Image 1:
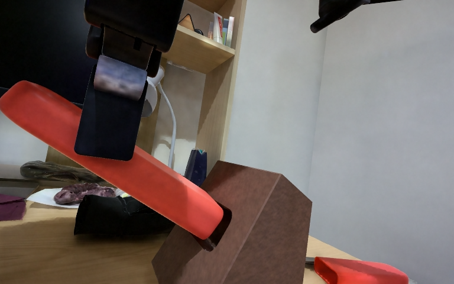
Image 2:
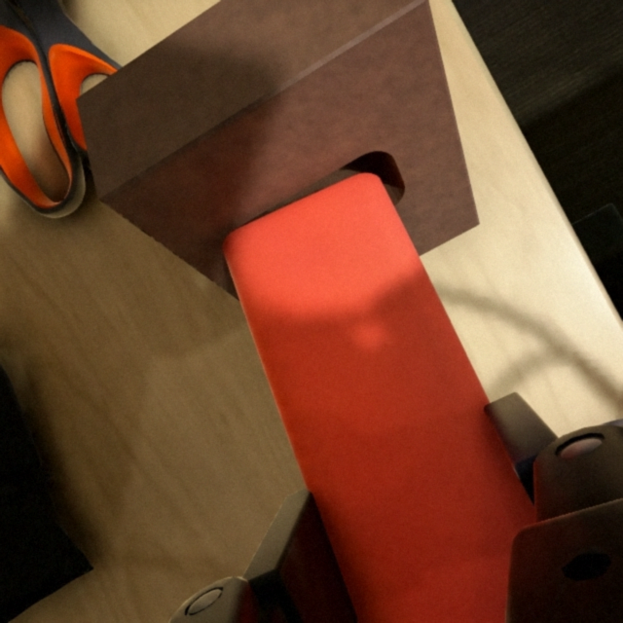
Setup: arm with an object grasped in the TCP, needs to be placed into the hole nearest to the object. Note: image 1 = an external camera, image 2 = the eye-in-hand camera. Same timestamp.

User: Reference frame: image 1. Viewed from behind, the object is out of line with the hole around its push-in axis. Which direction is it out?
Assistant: Clockwise

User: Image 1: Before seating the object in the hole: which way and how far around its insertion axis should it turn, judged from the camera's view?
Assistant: counterclockwise 7.5°

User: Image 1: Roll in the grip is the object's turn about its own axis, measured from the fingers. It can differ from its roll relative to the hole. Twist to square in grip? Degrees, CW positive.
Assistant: -6.2°

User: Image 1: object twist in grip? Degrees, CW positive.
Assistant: +6.2°

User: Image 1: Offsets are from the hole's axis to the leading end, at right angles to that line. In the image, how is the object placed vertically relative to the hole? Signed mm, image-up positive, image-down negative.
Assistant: +2.9 mm

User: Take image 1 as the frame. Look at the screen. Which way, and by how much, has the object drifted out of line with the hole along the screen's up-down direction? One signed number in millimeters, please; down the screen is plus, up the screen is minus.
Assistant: -2.9 mm

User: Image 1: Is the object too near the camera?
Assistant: No

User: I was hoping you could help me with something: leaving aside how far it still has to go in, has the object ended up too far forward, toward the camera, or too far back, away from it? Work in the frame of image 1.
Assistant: back
